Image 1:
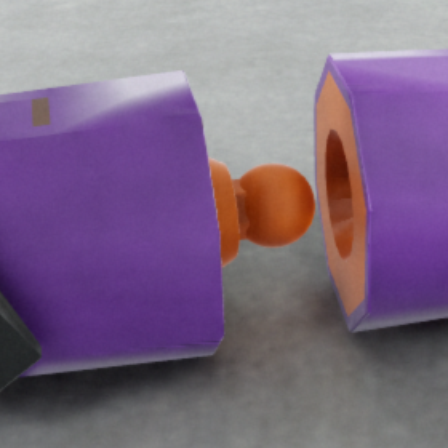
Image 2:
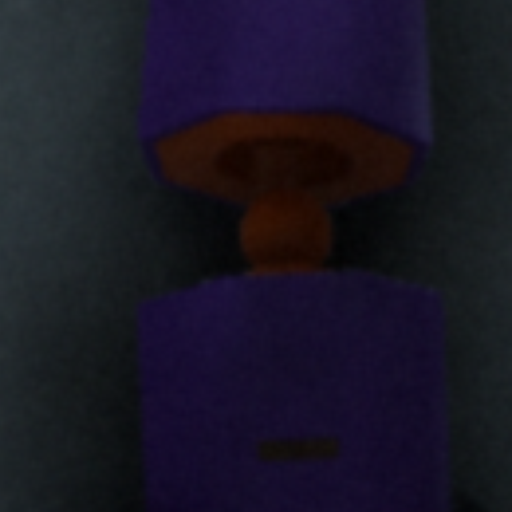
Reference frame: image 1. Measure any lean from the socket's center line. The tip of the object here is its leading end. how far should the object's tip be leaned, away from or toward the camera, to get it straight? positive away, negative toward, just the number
-3.4°
